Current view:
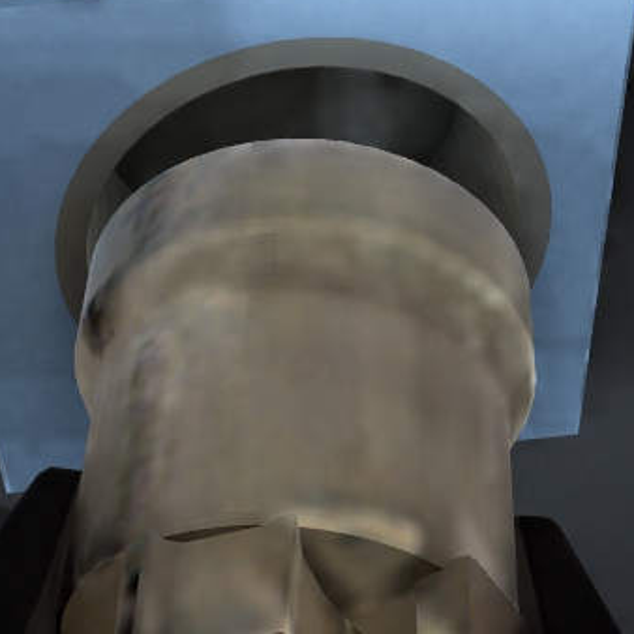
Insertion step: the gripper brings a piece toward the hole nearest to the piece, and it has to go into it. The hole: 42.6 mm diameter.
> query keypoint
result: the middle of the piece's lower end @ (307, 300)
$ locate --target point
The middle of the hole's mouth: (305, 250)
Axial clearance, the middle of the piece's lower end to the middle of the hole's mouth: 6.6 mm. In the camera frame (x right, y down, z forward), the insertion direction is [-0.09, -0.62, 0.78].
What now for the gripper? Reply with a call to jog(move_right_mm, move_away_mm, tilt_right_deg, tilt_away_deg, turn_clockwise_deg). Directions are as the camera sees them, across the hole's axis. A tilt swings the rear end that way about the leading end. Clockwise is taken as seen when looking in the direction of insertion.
jog(0.7, -0.2, 10, -2, 0)
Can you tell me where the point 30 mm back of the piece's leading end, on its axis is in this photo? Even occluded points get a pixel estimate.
(289, 584)
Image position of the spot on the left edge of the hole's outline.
(88, 289)
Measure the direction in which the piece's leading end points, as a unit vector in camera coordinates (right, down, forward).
[0.08, -0.67, 0.74]
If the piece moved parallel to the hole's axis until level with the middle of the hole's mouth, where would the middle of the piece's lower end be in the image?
(299, 253)
